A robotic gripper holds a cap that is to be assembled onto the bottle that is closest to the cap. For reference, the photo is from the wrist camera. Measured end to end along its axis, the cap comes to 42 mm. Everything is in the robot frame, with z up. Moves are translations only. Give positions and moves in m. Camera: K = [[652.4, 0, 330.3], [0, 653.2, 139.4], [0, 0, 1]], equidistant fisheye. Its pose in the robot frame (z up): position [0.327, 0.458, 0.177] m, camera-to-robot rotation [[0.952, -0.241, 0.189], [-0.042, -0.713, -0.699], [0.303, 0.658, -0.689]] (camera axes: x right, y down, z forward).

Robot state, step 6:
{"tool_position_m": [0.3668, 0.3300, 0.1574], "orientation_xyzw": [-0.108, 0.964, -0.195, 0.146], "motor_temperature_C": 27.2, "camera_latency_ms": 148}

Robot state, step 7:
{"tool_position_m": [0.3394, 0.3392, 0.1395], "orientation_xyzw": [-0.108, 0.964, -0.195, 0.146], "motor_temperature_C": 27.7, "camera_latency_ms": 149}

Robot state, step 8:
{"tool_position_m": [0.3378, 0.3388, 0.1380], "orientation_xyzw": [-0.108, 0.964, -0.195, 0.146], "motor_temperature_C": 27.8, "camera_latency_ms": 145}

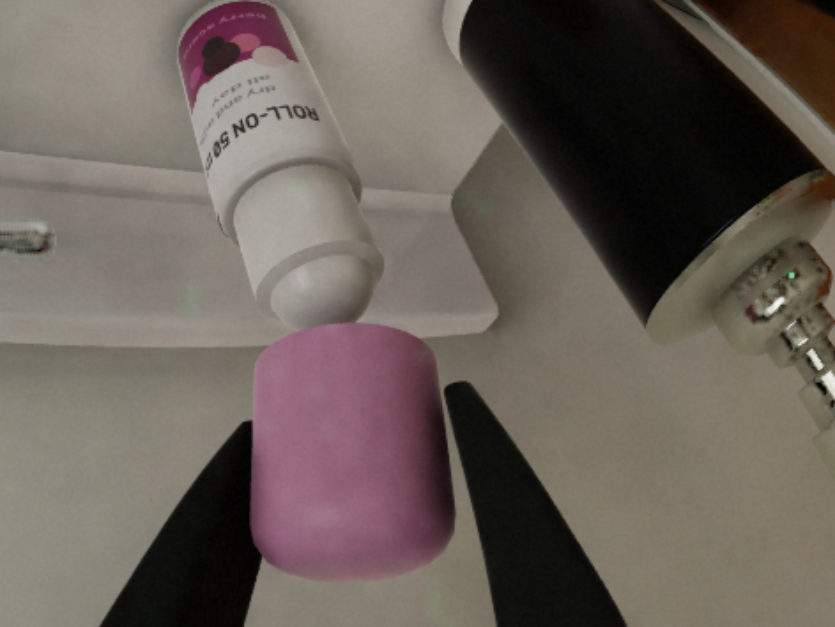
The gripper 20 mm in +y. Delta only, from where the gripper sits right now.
[0.0000, 0.0200, 0.0000]

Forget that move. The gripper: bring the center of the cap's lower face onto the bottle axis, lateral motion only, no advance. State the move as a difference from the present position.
[0.0021, -0.0026, 0.0000]
